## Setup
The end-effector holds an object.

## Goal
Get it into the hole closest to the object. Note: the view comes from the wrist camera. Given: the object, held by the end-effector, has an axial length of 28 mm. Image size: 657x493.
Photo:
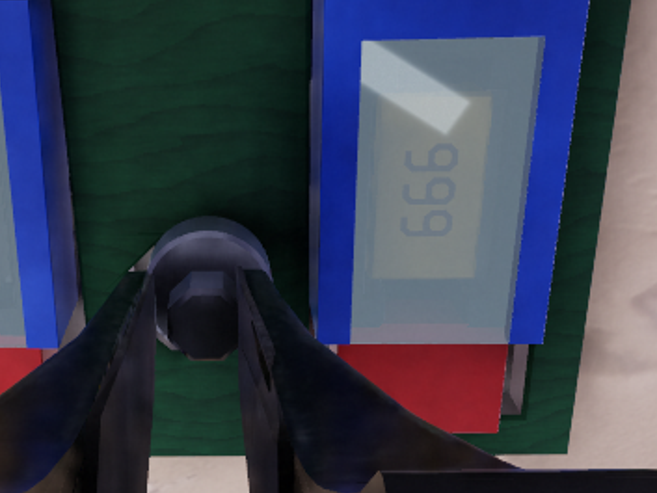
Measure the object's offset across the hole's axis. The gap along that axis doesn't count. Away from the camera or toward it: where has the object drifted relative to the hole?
Toward it
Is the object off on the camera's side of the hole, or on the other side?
the camera's side
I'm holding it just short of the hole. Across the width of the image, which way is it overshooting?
To the right.
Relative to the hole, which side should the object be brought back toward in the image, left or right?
Left
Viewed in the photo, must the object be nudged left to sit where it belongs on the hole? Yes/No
Yes
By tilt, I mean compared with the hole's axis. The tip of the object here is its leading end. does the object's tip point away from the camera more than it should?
yes
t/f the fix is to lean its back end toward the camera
false
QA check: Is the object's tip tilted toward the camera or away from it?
The tip is tilted 7° away from the camera.
